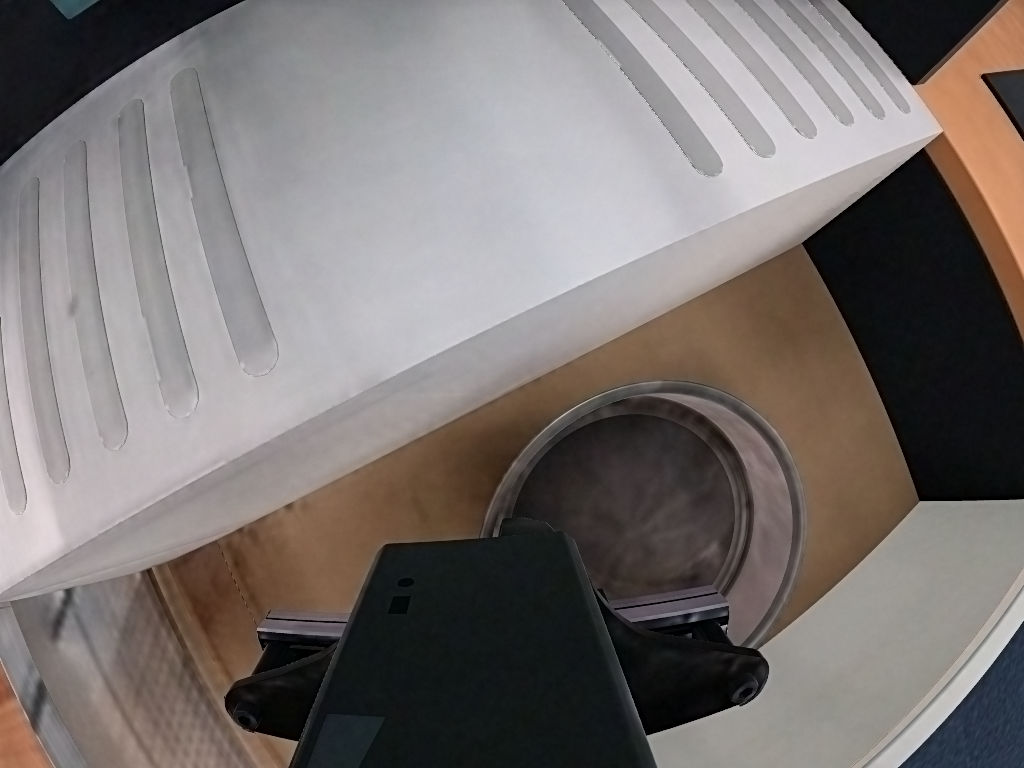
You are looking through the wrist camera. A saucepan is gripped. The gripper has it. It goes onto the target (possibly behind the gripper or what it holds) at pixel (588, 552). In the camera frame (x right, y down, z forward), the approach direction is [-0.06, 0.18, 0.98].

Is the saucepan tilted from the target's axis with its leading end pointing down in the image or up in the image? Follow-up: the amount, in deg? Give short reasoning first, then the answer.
Leading end at (628, 532)
20 mm back along its center line: (648, 551)
If it were straight, that would be at (648, 539)
The difference has a component of 12.5 px down in the image
At about 3.43 px/mm, that's 12.5 / 3.43 = 3.6 mm
Its rear end leans asin(3.6 / 20) = 10° that way, so its leading end points up in the image
Answer: Up, 10°

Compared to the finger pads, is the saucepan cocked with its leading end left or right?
Left

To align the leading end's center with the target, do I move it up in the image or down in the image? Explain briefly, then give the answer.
Leading end at (628, 532), target at (588, 552)
Gap along the axis ≈ 31.2 mm
Pushed straight on, it lands at (604, 523)
Its miss has a component of 27.8 px up in the image
Scale that way ≈ 2.58 px/mm
Offset = 27.8 / 2.58 = 10.8 mm
Answer: Down

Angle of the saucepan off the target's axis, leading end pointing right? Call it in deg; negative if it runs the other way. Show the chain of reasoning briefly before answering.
Leading end at (628, 532)
20 mm back along its center line: (648, 551)
If it were straight, that would be at (648, 539)
The difference has a component of 1.0 px right
At about 3.3 px/mm, that's 1.0 / 3.3 = 0.3 mm
Its rear end leans asin(0.3 / 20) = 1° that way, so its leading end points left
Answer: -1

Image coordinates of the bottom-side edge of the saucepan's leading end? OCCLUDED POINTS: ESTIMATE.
(618, 649)

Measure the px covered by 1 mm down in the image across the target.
2.6
